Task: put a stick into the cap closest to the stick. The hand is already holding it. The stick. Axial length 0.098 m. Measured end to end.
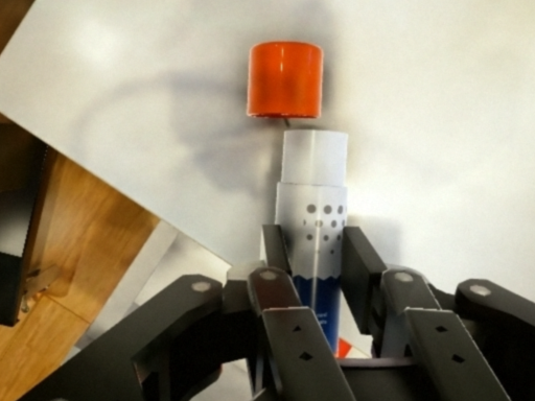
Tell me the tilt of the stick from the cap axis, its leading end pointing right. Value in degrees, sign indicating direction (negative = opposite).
+1
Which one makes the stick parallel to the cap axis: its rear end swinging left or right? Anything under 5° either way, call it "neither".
neither
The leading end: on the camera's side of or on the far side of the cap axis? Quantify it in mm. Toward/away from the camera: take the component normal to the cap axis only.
Unclear from this view: probably between 2.0 mm to the camera's side and 22.0 mm to the far side. A closer look or another angle would help.
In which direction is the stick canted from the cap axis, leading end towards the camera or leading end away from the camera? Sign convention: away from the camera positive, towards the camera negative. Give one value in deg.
+4
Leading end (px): [315, 133]
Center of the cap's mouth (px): [283, 116]
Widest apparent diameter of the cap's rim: 67 px
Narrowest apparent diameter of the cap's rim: 4 px
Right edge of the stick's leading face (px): [347, 134]
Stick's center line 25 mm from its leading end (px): [311, 199]
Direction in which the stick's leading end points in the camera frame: [0.06, -1.00, -0.03]
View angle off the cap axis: 87°
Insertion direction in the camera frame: [0.04, -0.99, -0.10]
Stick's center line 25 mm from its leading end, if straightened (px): [312, 199]
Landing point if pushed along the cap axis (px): [316, 117]
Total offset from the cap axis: 12.7 mm
